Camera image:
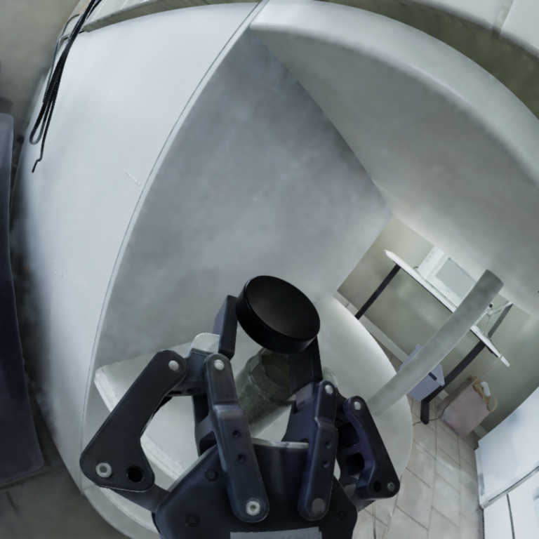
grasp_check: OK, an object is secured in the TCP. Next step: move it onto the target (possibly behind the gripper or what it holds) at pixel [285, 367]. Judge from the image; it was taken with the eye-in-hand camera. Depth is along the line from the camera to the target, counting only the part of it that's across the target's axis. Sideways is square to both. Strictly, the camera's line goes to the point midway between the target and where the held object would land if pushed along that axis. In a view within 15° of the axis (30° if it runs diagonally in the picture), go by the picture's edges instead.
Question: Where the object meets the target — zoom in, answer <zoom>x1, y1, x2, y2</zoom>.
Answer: <zoom>70, 230, 330, 490</zoom>
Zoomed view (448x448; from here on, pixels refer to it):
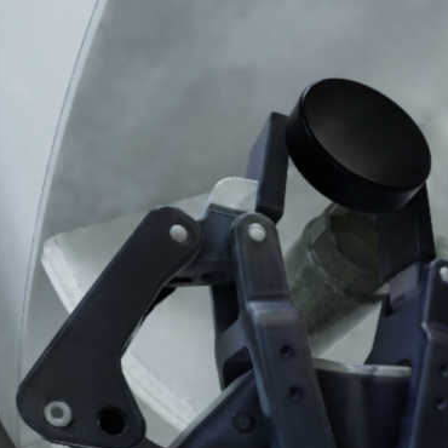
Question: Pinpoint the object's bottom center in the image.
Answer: (351, 154)
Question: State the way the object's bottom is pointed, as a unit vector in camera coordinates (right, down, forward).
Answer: [-0.46, 0.74, 0.49]
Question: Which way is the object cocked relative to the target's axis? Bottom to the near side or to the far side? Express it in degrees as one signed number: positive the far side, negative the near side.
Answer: 9.5
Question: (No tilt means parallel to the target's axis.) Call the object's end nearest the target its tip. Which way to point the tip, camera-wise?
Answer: Toward the camera.
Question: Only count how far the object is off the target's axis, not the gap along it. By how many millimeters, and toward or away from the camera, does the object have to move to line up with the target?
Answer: 16.3 mm away from the camera.
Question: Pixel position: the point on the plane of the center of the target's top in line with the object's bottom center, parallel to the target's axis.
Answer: (303, 216)
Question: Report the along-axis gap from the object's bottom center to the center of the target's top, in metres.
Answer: 0.0307
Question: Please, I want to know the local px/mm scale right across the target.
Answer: 2.7
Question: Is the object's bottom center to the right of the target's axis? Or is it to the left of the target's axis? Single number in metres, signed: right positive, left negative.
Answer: -0.0230
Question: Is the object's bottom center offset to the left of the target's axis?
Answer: Yes
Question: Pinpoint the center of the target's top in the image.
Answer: (370, 237)
